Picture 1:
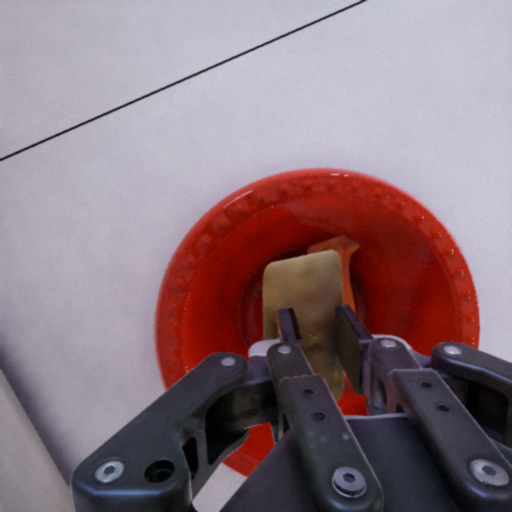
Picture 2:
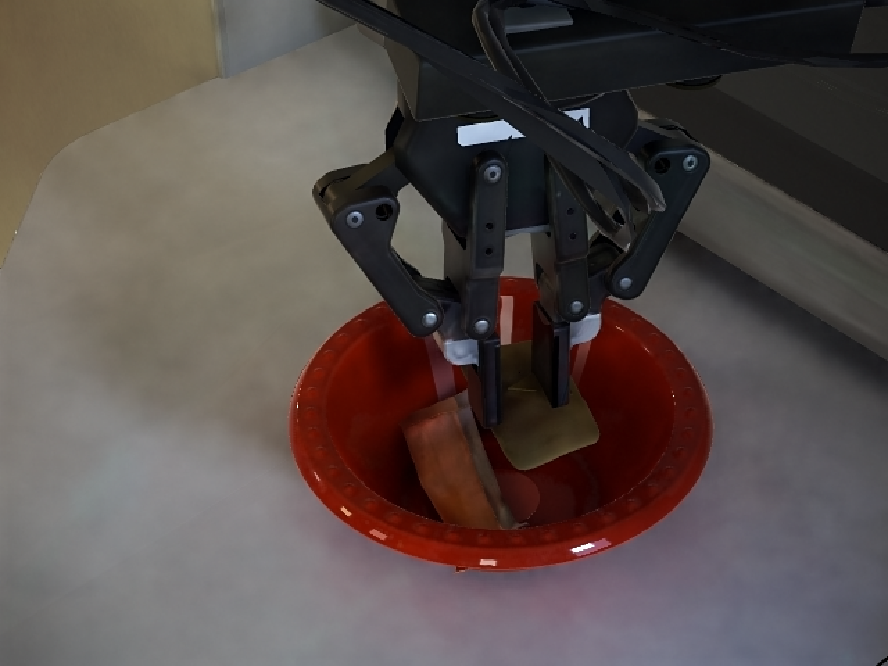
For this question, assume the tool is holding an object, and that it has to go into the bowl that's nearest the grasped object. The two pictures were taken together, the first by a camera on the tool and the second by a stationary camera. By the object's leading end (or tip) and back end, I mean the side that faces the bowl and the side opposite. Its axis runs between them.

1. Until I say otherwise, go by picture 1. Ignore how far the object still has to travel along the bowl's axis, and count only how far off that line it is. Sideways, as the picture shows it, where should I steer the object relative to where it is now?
Further right

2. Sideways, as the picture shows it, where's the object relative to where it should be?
Too far left

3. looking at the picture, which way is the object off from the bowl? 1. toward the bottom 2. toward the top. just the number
2

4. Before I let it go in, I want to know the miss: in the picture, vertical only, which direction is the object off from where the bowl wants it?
Up
